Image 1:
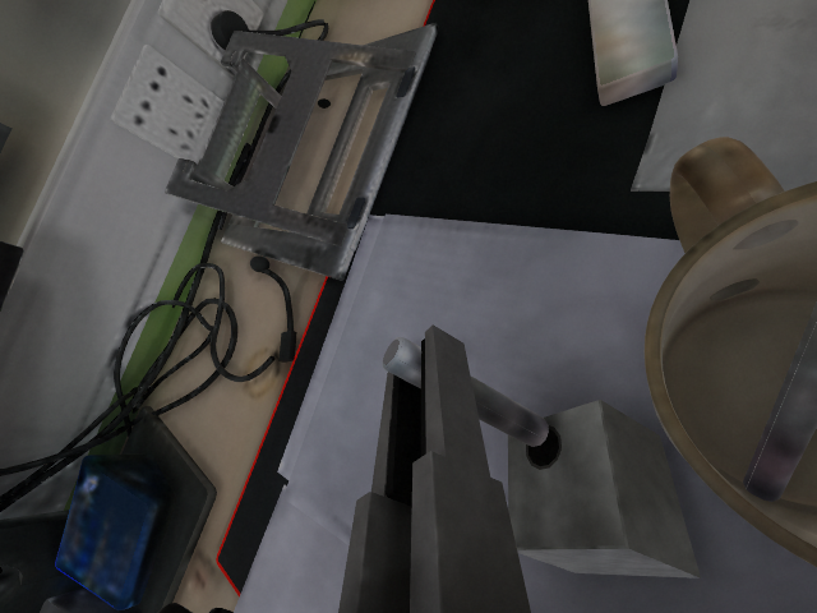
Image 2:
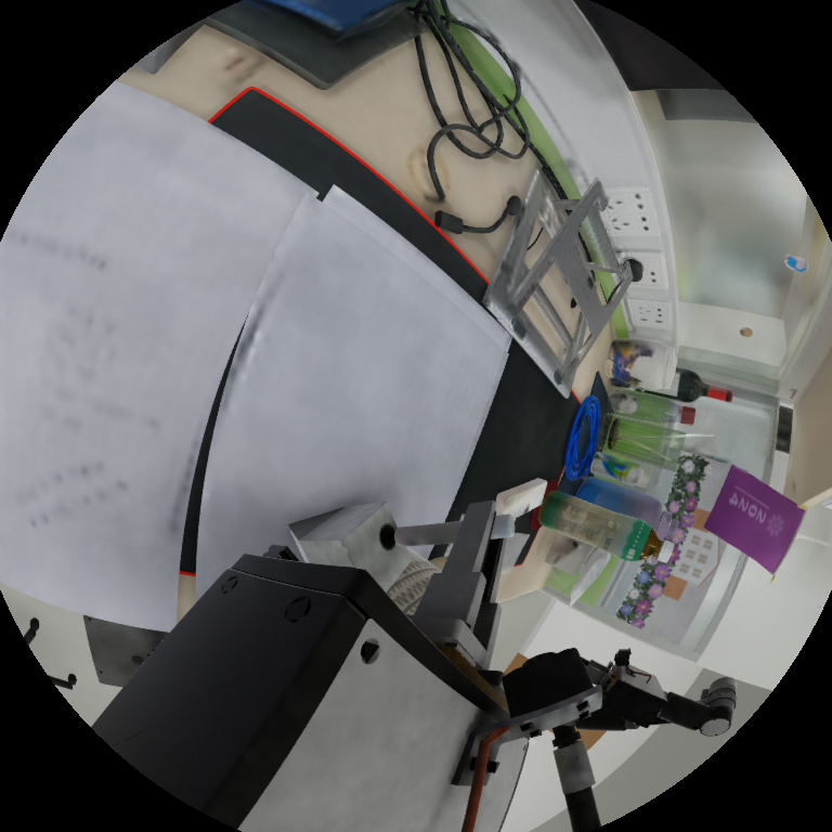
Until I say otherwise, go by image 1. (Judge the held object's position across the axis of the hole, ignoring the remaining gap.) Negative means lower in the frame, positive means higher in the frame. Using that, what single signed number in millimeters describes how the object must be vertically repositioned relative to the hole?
-4 mm
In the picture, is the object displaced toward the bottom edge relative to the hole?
No
